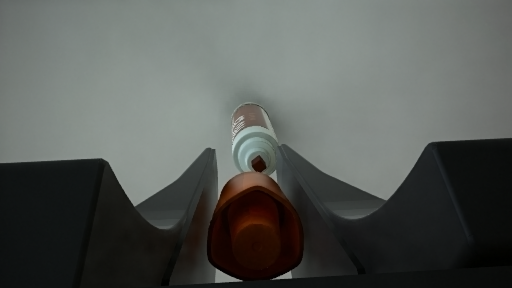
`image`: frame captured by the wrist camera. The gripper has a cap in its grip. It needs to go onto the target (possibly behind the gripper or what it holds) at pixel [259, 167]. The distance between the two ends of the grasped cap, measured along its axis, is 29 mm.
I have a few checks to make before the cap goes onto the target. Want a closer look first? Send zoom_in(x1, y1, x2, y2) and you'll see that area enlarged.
zoom_in(200, 120, 330, 250)
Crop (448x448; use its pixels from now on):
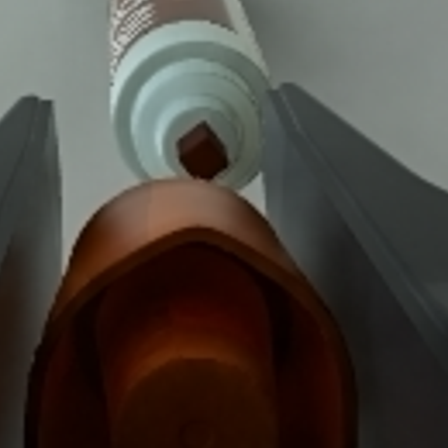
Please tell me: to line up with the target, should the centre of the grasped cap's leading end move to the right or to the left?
right
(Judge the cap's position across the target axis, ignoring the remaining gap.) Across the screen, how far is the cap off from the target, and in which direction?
4 mm to the left
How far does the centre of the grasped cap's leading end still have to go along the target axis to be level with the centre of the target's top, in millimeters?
Hard to tell when looking along the axis: probably 39 to 57 mm. A look from the side would settle it.
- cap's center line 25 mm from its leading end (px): (191, 413)
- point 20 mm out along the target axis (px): (215, 217)
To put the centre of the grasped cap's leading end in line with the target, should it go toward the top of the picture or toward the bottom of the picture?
down
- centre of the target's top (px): (204, 162)
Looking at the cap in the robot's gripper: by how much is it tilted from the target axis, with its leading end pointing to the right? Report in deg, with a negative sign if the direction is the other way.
0
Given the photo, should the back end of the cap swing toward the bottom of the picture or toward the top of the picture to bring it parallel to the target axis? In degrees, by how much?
0 degrees
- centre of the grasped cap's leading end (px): (177, 284)
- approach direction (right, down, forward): [-0.04, -0.18, 0.98]
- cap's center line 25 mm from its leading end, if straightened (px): (191, 412)
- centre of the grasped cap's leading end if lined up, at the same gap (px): (232, 302)
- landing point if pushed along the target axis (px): (162, 148)
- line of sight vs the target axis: 13 degrees
